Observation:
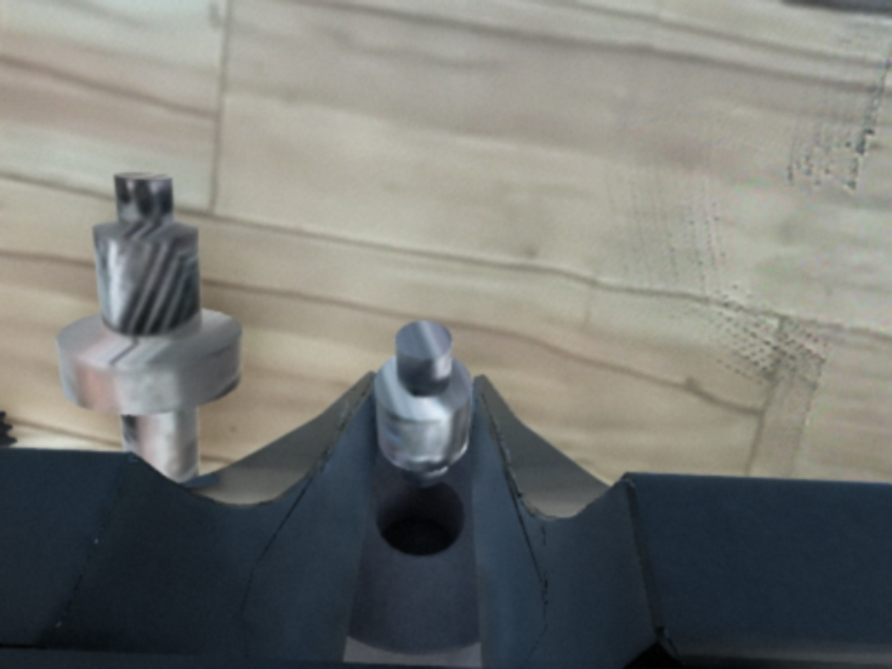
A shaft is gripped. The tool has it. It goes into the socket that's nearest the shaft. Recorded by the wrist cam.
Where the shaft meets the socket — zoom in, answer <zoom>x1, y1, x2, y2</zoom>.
<zoom>240, 260, 550, 570</zoom>
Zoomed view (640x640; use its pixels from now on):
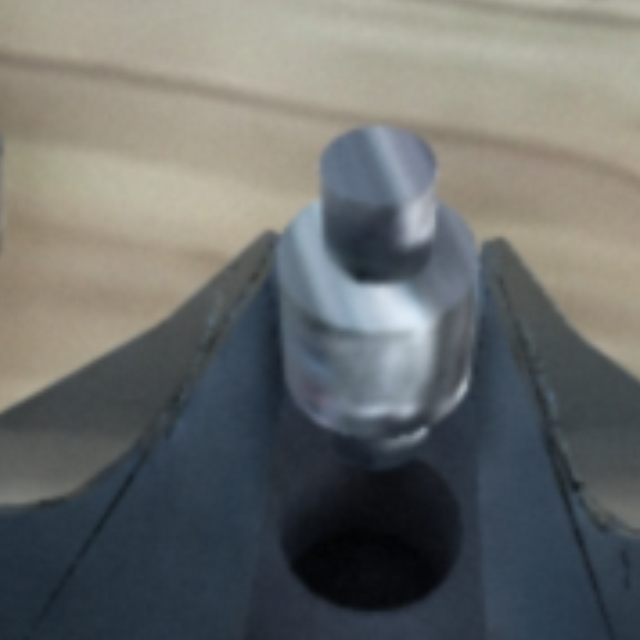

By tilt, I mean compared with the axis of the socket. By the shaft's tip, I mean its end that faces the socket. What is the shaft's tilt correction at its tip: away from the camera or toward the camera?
The tip needs 2° away from the camera.
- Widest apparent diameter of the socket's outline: 184 px
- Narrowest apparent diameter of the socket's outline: 164 px
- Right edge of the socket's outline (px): (463, 533)

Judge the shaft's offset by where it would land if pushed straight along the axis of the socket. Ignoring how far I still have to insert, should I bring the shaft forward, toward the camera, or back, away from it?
I should bring it forward.

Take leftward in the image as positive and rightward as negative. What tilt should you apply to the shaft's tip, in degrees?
4°

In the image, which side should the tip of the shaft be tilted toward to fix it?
Left
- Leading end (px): (377, 426)
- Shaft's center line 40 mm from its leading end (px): (378, 186)
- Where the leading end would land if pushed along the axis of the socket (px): (370, 491)
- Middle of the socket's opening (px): (371, 524)
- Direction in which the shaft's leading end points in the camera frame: [-0.03, 0.76, 0.65]
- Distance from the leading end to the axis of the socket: 0.48 cm
